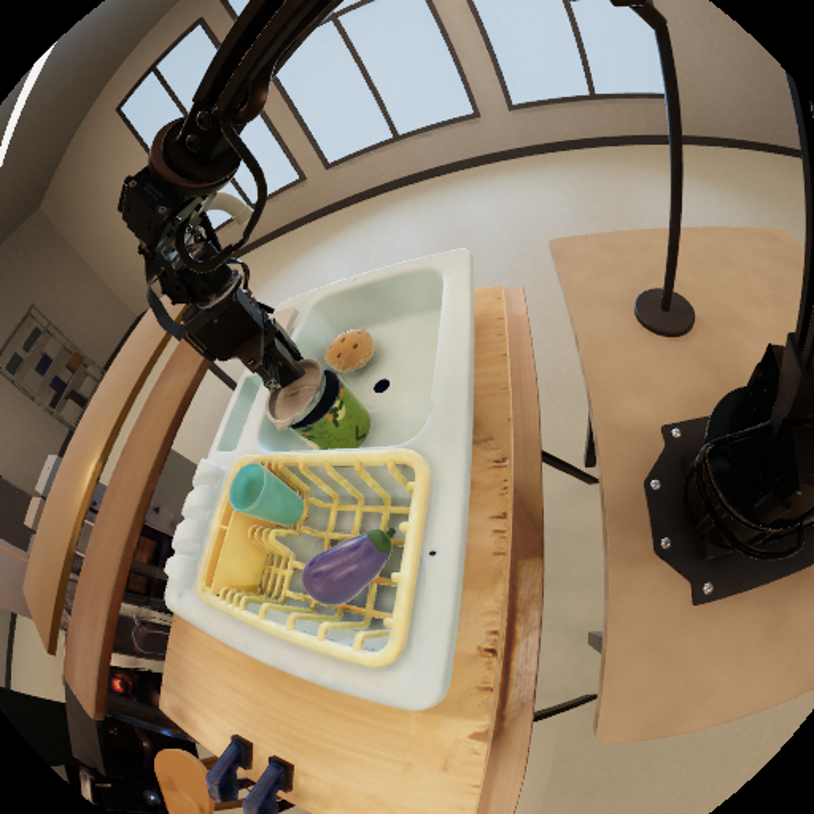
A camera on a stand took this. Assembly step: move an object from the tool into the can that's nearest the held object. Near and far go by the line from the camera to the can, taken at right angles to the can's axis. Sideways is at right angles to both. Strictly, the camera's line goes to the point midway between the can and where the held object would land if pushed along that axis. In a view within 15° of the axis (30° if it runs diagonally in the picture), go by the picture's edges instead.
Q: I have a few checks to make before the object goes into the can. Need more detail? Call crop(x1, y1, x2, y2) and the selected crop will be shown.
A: crop(230, 300, 390, 460)
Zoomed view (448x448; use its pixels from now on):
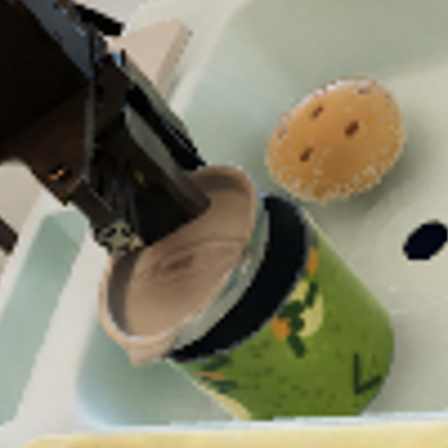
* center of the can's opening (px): (222, 273)
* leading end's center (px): (192, 267)
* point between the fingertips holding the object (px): (176, 207)
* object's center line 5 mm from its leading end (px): (182, 259)
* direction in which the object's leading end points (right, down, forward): [0.43, 0.51, 0.74]
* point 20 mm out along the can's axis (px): (185, 235)
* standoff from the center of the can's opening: 6 mm
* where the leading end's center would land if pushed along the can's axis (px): (204, 279)
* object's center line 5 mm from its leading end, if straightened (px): (183, 258)
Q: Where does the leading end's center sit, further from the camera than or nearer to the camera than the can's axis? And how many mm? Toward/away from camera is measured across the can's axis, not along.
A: Unclear from this view: somewhere between 2 mm nearer and 8 mm further. I'd look again from closer, or from another side.
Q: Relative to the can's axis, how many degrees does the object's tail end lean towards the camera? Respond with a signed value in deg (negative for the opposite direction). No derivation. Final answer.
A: -1
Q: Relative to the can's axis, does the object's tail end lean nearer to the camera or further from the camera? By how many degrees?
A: further, 1°
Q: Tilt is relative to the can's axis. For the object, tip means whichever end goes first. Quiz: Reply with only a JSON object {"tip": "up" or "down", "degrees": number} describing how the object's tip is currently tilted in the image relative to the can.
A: {"tip": "up", "degrees": 3}
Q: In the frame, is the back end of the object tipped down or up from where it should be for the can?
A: down
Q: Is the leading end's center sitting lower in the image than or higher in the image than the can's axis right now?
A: lower
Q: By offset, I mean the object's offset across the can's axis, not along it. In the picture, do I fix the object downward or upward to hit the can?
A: Fix it upward in the picture.
